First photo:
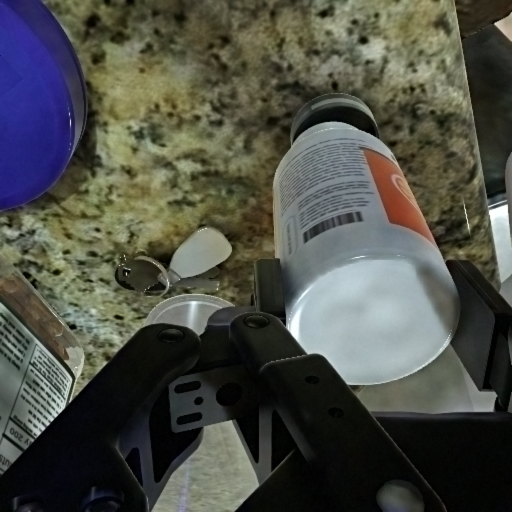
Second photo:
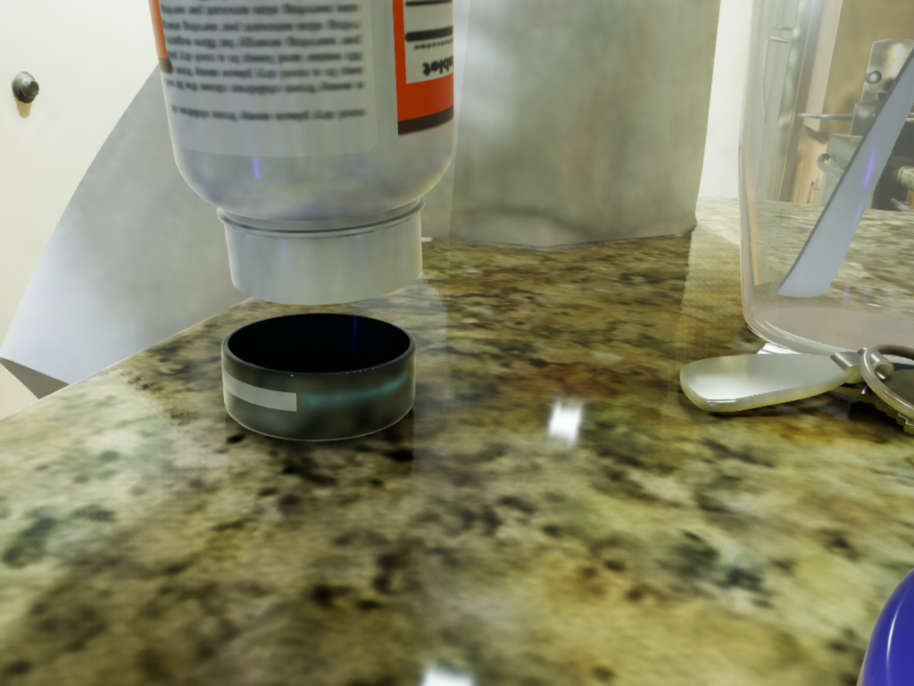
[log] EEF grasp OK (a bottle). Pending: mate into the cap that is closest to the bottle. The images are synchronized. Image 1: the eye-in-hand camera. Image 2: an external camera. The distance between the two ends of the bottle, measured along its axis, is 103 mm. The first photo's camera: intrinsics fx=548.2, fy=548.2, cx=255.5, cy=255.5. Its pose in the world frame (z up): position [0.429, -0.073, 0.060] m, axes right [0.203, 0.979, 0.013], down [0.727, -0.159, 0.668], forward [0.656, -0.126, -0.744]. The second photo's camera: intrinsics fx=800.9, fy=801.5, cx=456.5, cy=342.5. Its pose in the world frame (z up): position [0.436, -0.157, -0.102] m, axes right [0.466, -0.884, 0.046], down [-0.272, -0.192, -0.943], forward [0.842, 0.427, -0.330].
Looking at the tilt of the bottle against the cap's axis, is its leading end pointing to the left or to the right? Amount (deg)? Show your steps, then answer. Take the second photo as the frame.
Leading end at (328, 269)
30 mm back along its center line: (314, 112)
If it were straight, that would be at (327, 110)
The difference has a component of 12.8 px to the left
At about 5.58 px/mm, that's 12.8 / 5.58 = 2.3 mm
Its back end leans asin(2.3 / 30) = 4° that way, so its leading end points to the right
=> Right, 4 degrees
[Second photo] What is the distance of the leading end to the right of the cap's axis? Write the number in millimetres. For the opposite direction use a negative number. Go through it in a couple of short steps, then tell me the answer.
Leading end at (328, 269), cap at (320, 340)
Gap along the axis ≈ 16.3 mm
Pushed straight in, it lands at (329, 347)
Its miss has a component of 8.2 px to the right
Scale that way ≈ 4.94 px/mm
Offset = 8.2 / 4.94 = 1.7 mm
=> 1.7
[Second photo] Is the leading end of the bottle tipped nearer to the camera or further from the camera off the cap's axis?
Further
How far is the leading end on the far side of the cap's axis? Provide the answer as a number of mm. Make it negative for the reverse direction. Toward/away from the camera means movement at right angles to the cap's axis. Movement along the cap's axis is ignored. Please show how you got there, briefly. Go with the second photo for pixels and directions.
The second photo: leading end at (328, 269), cap at (320, 340)
The first photo: leading end at (330, 162), cap at (335, 146)
Let g be the gap along the axis, d the offset away from the second photo's camera, and s the offset to the right in the second photo
s ≈ 1.7 mm
In the second photo it looks 13.8 mm out along the axis: 0.94 g + 0.33 d = 13.8
In the first photo it looks 5.9 mm out along the axis: 0.53 g + 0.72 d + 0.45 s = 5.9
Solving: g = 16.4 mm, d = -5.0 mm
=> -5.0
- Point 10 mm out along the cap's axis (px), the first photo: (338, 158)
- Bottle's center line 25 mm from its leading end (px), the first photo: (336, 190)
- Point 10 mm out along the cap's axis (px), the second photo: (320, 293)
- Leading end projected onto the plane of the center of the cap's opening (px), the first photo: (325, 143)
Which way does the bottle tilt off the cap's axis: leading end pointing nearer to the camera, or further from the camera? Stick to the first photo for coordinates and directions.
Further
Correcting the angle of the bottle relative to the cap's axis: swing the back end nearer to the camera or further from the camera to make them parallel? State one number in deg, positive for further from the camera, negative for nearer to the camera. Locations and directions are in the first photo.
7
